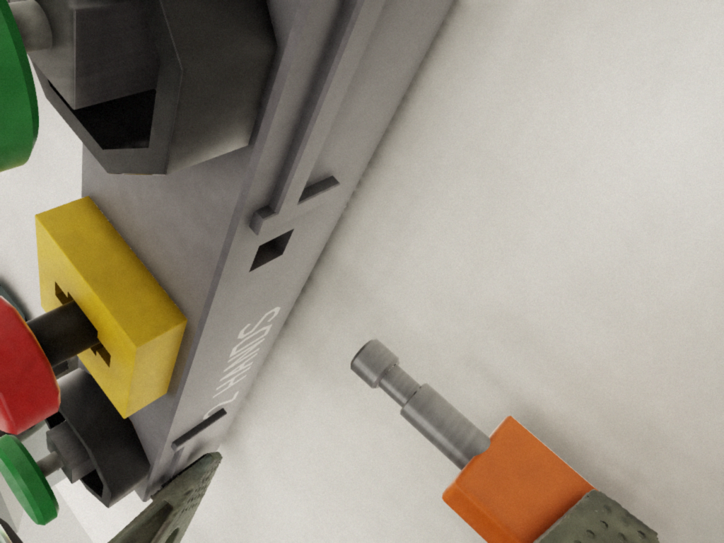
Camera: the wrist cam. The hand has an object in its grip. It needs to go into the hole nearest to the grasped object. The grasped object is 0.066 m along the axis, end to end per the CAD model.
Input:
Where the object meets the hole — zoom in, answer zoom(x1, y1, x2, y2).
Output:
zoom(180, 190, 500, 510)
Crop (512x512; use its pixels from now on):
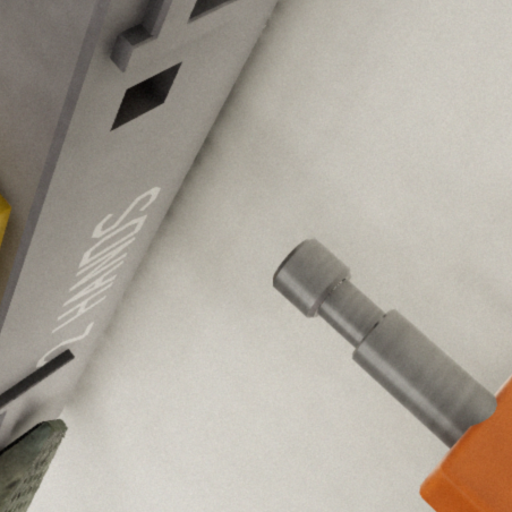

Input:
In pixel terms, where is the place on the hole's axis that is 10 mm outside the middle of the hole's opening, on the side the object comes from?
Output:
[195, 152]

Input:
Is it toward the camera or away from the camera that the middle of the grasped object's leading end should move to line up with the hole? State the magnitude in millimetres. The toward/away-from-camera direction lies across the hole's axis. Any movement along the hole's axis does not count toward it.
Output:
Away, 0.3 mm

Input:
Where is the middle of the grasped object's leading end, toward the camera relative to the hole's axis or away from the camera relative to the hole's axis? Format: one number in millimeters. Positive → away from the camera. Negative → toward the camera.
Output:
-0.3

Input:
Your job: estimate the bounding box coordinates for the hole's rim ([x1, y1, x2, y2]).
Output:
[109, 60, 182, 131]

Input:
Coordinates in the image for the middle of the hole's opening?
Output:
[145, 96]

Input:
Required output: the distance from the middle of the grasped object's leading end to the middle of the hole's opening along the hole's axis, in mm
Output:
28.6 mm

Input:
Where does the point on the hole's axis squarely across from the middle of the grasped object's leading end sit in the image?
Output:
[290, 260]

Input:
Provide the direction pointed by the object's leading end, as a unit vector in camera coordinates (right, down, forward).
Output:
[-0.73, -0.62, 0.29]

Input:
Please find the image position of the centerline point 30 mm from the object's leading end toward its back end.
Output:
[482, 431]

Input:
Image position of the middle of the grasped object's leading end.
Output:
[291, 259]

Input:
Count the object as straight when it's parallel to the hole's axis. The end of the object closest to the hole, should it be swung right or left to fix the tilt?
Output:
It should be swung right.

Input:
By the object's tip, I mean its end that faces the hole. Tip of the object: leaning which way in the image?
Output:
Left

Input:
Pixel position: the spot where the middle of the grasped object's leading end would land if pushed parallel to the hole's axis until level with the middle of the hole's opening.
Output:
[146, 94]

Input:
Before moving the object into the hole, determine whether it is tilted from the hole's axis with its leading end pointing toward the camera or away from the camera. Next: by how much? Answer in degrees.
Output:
Away, 5°

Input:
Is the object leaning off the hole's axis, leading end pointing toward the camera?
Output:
No
